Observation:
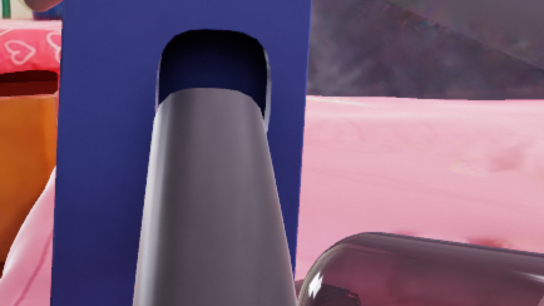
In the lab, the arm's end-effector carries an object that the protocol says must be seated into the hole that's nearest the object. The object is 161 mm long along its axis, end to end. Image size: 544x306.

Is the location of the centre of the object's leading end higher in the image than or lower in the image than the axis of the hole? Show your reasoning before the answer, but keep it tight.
Leading end at (207, 147), hole at (213, 96)
Gap along the axis ≈ 12.1 mm
Pushed straight in, it lands at (207, 136)
Its miss has a component of 40.0 px down in the image
Scale that way ≈ 4.88 px/mm
Offset = 40.0 / 4.88 = 8.2 mm
Final answer: lower

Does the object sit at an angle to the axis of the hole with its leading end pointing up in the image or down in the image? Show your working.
Leading end at (207, 147)
30 mm back along its center line: (210, 227)
If it were straight, that would be at (208, 185)
The difference has a component of 44.0 px down in the image
At about 6.36 px/mm, that's 44.0 / 6.36 = 6.9 mm
Its back end leans asin(6.9 / 30) = 13° that way, so its leading end points up in the image
Final answer: up
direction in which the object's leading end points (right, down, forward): [-0.04, -0.30, 0.95]
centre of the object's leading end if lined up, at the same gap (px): (214, 104)
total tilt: 13°
